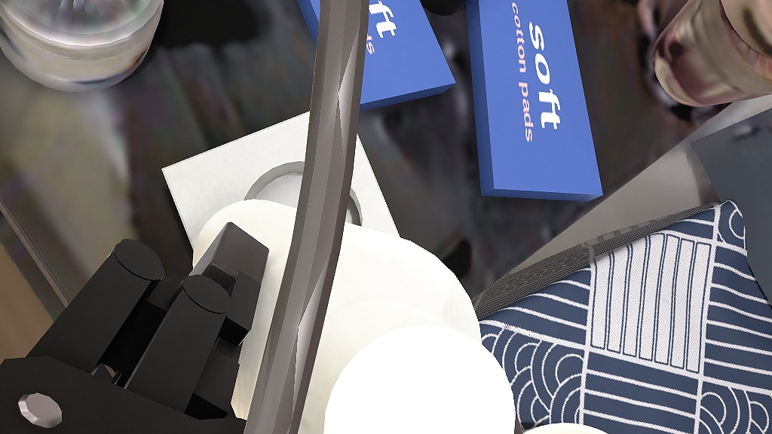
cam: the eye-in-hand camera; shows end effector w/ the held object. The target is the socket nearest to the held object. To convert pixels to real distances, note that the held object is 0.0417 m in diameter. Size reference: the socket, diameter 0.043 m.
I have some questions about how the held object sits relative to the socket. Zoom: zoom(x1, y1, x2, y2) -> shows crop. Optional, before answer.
zoom(100, 114, 420, 434)
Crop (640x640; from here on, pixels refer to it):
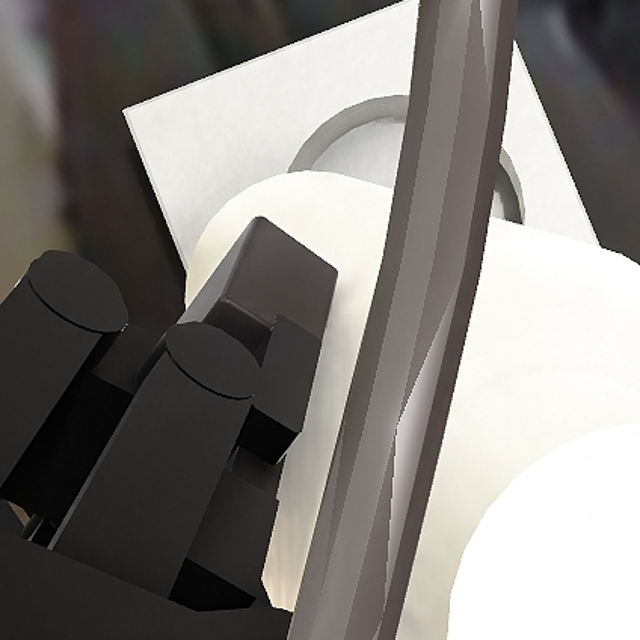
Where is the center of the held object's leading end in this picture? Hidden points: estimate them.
(311, 293)
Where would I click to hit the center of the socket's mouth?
(402, 215)
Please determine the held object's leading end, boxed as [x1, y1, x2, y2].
[185, 171, 432, 415]
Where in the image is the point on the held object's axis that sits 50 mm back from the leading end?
(345, 327)
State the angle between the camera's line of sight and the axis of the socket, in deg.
6.2°
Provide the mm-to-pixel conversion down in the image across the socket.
5.7
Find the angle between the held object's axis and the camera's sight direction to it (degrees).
7.9°
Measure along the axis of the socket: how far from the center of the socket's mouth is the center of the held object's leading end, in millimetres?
Unclear from nearly end-on: probably 0 to 33 mm. A look from the side would settle it.
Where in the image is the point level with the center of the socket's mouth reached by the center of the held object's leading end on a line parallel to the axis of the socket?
(315, 296)
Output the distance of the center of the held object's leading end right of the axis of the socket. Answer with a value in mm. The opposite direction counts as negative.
-15
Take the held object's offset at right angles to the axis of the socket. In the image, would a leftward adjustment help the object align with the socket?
No
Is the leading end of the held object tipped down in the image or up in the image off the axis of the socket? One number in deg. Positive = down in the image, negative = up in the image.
-8.6
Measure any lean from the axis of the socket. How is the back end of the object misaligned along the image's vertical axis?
Tilted down
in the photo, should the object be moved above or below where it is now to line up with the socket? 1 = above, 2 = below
1
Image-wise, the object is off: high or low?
Low
